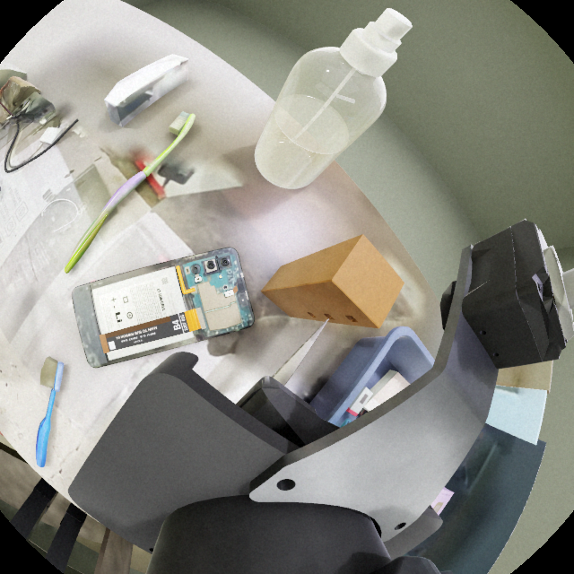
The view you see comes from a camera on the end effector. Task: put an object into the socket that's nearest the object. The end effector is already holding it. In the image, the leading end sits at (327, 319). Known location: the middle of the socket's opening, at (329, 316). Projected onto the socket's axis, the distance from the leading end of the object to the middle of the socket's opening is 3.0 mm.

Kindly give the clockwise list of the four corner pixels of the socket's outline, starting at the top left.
(323, 313), (328, 314), (335, 319), (329, 319)
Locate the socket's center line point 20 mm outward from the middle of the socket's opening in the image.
(311, 342)
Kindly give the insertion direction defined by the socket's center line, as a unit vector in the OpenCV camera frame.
[0.59, -0.76, 0.27]
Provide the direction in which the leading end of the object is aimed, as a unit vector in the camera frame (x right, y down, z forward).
[0.63, -0.73, 0.26]
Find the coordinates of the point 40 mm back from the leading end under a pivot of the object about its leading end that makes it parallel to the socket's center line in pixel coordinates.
(290, 372)
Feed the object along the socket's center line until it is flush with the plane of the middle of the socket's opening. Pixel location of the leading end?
(330, 315)
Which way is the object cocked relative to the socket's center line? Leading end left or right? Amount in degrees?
Right, 3.1°
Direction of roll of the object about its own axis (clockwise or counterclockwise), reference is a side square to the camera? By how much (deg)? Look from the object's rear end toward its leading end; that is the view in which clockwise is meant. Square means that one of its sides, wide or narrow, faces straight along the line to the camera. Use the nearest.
Hard to tell from this view: somewhere between 47.0° clockwise and 3.0° counterclockwise. A closer look or another angle would help.
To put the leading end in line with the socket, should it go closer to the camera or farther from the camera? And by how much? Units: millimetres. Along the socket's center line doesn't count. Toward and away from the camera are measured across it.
Unclear from this view: somewhere between 0.0 mm and 10.0 mm farther. I'd look again from closer, or from another side.
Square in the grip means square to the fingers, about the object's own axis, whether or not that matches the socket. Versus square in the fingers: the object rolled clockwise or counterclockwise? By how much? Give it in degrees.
Unclear from this view: somewhere between 6.0° clockwise and 44.0° counterclockwise. A closer look or another angle would help.
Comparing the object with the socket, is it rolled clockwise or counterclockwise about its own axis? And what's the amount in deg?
Can't tell exactly from this view: probably between 14.0° clockwise and 36.0° counterclockwise. A closer look or another angle would help.
